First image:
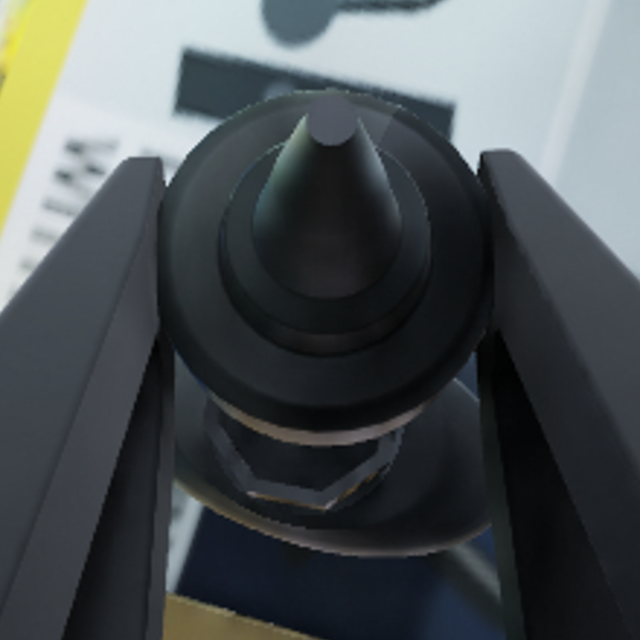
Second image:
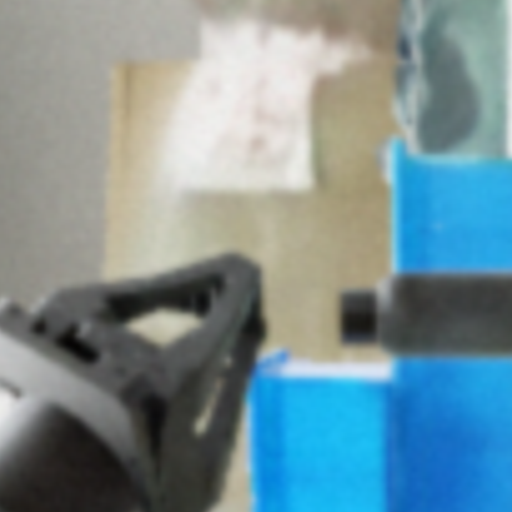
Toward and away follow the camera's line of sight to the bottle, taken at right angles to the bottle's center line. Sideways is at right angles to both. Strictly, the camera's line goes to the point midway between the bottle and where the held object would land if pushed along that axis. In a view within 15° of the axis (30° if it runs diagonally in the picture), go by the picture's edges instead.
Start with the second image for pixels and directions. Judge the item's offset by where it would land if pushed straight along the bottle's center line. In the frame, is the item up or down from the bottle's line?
It's up from the line in the frame.

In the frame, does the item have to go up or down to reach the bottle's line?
It has to go down in the frame.

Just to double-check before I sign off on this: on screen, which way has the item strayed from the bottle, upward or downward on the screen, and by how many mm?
Upward, 6 mm

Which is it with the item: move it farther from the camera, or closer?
Move it closer to the camera, 3 mm.

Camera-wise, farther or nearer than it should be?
Farther

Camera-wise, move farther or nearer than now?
Nearer
